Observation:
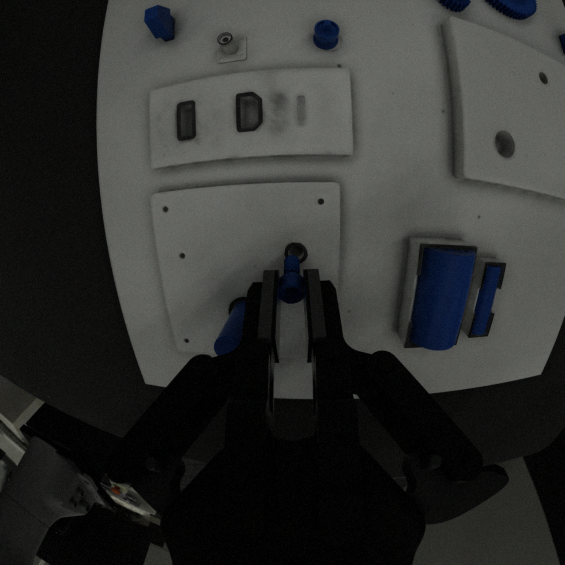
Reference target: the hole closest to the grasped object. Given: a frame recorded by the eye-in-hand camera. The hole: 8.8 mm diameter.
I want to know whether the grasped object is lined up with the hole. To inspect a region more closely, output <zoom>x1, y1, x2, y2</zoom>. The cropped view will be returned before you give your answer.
<zoom>250, 210, 350, 310</zoom>
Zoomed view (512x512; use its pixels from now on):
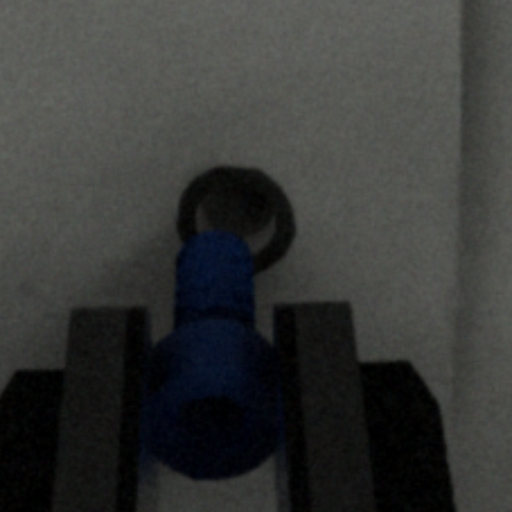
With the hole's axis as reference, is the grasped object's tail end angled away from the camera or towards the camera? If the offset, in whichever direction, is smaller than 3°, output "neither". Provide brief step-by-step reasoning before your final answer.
Leading end at (214, 260)
20 mm back along its center line: (216, 371)
If it were straight, that would be at (202, 322)
The difference has a component of 47.6 px away from the camera
At about 10.19 px/mm, that's 47.6 / 10.19 = 4.7 mm
Its tail end leans asin(4.7 / 20) = 14° that way, so its leading end points towards the camera
Final answer: away
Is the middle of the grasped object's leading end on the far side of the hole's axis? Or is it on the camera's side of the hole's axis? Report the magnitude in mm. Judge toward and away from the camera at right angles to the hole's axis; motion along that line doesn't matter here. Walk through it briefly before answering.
Leading end at (214, 260), hole at (235, 222)
Gap along the axis ≈ 7.5 mm
Pushed straight in, it lands at (218, 240)
Its miss has a component of 21.1 px away from the camera
Scale that way ≈ 8.8 px/mm
Offset = 21.1 / 8.8 = 2.4 mm
Final answer: 2.4 mm to the far side
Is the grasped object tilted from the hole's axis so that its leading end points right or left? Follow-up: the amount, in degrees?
6° left
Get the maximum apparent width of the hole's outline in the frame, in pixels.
81
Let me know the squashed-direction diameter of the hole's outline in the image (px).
77
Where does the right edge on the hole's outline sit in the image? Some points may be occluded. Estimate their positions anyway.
(275, 229)
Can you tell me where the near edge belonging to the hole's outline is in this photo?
(242, 183)
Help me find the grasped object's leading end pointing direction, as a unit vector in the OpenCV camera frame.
[0.02, -0.58, 0.82]
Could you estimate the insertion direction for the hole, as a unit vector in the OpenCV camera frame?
[0.09, -0.36, 0.93]
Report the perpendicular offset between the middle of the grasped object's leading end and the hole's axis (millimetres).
2.8
